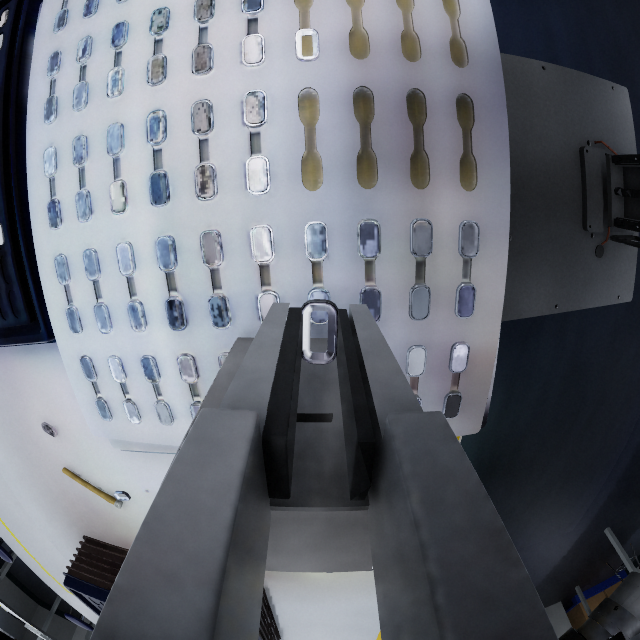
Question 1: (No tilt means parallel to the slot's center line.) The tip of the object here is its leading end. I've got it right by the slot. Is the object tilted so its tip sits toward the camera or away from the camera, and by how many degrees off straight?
Tip toward the camera, 9°
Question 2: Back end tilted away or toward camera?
away
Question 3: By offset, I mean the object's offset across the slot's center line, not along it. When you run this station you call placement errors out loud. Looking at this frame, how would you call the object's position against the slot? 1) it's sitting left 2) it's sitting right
2
